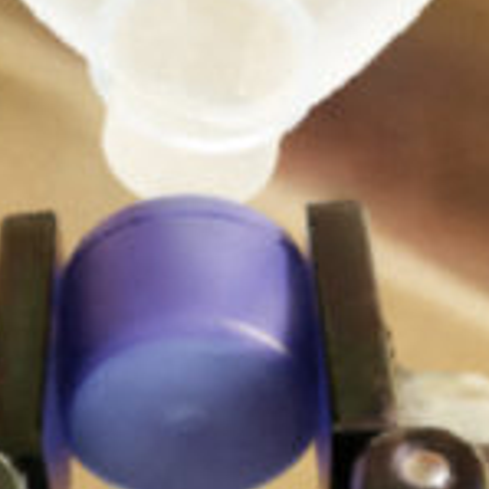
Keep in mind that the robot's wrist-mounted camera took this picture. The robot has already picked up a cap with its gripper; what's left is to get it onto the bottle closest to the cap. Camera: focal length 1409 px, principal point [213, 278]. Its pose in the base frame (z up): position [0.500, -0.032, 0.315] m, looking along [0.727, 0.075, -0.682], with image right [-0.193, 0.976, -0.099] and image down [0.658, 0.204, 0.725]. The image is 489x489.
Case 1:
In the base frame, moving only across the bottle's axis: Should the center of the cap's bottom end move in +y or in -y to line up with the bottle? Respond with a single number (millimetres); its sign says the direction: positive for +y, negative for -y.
-2
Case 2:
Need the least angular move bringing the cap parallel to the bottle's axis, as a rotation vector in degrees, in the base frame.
[6, 8, 0]
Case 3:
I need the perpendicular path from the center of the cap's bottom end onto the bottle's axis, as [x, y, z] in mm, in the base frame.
[2.4, -2.2, 0.0]
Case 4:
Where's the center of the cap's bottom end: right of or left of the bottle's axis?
Right
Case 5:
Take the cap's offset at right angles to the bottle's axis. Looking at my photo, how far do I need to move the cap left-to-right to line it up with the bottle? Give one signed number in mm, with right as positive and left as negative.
-2 mm
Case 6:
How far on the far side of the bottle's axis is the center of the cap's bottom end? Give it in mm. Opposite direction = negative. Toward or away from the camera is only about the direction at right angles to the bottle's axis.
-2
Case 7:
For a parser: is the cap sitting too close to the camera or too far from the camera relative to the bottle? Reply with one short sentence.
It is too close to the camera.
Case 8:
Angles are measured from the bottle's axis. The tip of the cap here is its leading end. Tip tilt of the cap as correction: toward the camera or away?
As correction, the tip should be tilted 7° toward the camera.
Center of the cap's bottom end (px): [186, 288]
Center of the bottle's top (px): [189, 149]
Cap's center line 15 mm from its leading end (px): [188, 378]
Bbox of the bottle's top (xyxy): [104, 80, 275, 212]
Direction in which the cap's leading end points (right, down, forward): [-0.03, -0.65, 0.76]
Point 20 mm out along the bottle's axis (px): [171, 258]
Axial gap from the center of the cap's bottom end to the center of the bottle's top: 27 mm
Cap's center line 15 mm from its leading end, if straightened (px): [171, 388]
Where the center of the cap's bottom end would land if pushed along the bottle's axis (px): [209, 139]
